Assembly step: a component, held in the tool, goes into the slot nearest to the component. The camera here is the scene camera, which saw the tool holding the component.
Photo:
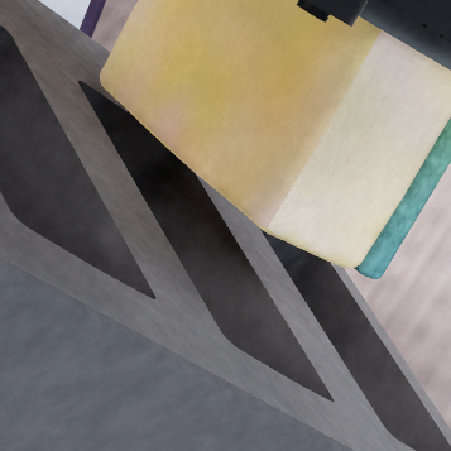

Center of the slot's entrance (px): [200, 234]
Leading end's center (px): [226, 178]
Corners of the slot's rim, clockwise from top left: [72, 74], [179, 148], [337, 406], [227, 343]
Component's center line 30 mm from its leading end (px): [307, 38]
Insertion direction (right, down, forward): [-0.72, 0.66, 0.20]
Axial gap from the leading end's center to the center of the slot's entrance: 10 mm
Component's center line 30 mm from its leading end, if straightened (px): [343, 68]
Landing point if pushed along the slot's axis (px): [186, 216]
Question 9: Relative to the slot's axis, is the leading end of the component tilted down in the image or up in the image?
Down
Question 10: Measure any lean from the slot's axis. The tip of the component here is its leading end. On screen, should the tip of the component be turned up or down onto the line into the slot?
up
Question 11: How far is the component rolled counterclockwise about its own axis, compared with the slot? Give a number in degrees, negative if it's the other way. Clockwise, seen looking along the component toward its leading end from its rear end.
-6
